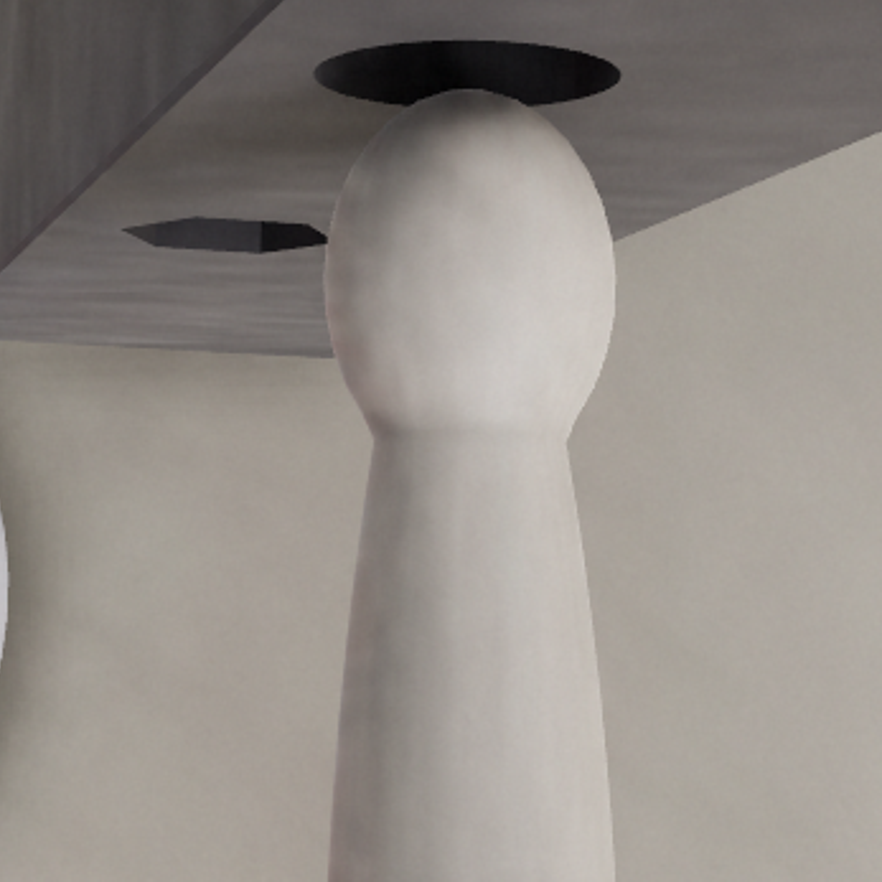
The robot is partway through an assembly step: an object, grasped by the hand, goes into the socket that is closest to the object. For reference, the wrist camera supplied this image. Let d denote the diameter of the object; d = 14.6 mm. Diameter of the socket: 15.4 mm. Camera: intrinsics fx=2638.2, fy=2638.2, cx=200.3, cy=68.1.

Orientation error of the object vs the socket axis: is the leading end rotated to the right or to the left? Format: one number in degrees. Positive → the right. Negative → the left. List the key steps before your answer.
Leading end at (468, 91)
30 mm back along its center line: (469, 692)
If it were straight, that would be at (465, 692)
The difference has a component of 4.7 px to the right
At about 20.64 px/mm, that's 4.7 / 20.64 = 0.2 mm
Its tail end leans asin(0.2 / 30) = 0° that way
Answer: 0
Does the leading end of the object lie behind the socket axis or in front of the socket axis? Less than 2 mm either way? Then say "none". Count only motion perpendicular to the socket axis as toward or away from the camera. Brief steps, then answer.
Leading end at (468, 91), socket at (466, 76)
Gap along the axis ≈ 0.1 mm
Pushed straight in, it lands at (468, 89)
Its miss has a component of 13.0 px away from the viewer
Scale that way ≈ 4.37 px/mm
Offset = 13.0 / 4.37 = 3.0 mm
Answer: Behind
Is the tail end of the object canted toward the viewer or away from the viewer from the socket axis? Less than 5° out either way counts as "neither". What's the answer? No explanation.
neither
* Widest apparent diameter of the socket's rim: 307 px
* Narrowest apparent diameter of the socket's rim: 69 px
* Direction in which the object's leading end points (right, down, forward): [0.02, -0.97, 0.23]
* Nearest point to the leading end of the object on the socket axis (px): (466, 78)
